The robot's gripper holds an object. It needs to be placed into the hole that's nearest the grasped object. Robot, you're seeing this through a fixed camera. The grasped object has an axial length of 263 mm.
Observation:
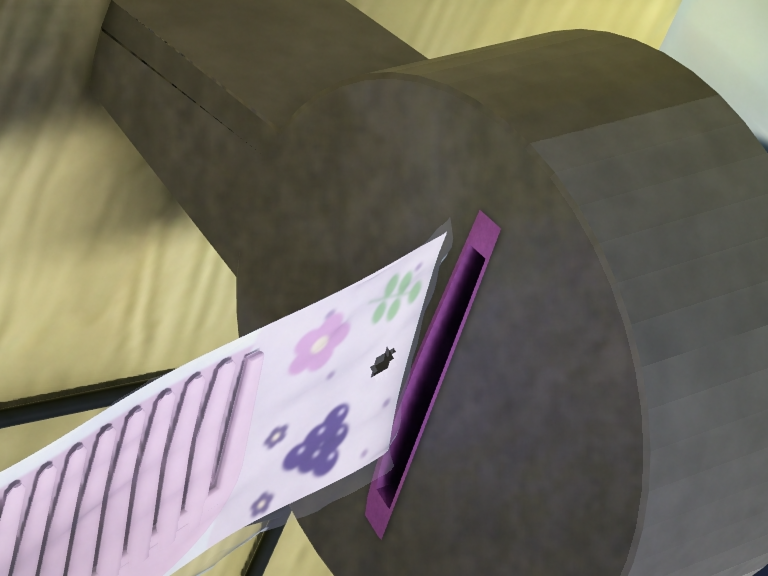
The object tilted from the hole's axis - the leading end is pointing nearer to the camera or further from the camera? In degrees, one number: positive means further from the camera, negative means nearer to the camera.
1
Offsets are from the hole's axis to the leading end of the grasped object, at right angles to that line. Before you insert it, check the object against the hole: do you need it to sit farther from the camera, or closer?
Farther
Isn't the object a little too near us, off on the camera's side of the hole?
Yes
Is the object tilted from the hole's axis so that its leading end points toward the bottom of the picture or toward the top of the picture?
Up
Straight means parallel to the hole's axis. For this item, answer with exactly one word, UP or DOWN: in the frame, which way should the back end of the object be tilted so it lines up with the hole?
UP
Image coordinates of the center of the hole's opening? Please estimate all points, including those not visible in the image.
[425, 377]
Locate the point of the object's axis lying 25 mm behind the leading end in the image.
[332, 396]
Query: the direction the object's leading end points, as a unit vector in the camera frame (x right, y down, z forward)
[0.68, -0.38, 0.63]
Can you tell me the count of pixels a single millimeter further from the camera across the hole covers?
3.2
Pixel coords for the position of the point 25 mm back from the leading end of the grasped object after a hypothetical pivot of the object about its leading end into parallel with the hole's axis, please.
[322, 374]
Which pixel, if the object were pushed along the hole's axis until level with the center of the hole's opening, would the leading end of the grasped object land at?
[434, 340]
